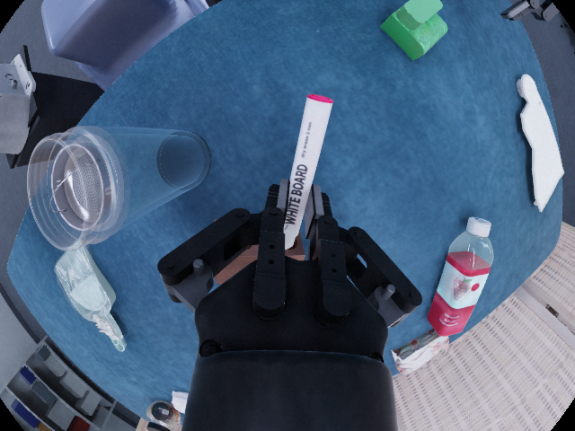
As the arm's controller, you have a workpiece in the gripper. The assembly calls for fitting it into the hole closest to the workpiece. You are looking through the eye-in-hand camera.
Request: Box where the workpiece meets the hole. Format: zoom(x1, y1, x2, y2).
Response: zoom(250, 180, 350, 280)
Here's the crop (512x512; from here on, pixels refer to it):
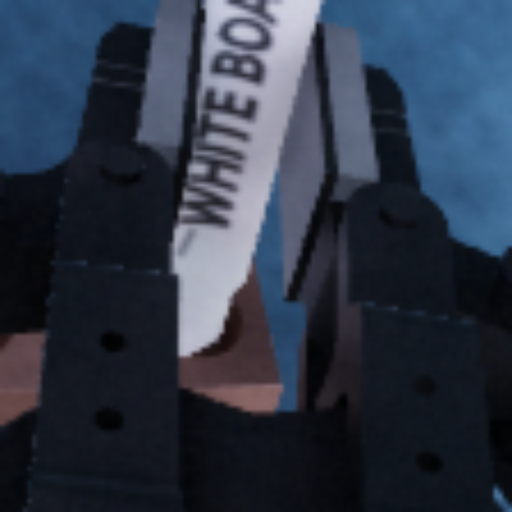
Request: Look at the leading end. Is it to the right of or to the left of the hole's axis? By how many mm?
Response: 1.9 mm left
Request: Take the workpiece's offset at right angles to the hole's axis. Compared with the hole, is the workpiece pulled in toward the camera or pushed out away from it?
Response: Pulled in
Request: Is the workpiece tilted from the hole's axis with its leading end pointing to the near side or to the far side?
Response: near side
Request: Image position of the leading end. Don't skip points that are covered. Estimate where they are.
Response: (179, 343)
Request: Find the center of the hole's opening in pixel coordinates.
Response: (196, 319)
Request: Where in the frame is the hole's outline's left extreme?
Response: (149, 308)
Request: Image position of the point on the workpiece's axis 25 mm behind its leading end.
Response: (205, 237)
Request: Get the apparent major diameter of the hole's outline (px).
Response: 95
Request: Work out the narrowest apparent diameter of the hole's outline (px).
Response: 73
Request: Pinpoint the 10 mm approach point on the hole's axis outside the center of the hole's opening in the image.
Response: (205, 283)
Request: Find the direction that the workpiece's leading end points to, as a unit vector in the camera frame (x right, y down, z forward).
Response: [-0.17, 0.77, 0.61]
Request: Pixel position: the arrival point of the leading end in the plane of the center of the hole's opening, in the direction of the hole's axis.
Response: (178, 347)
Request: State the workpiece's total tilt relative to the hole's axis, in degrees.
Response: 6
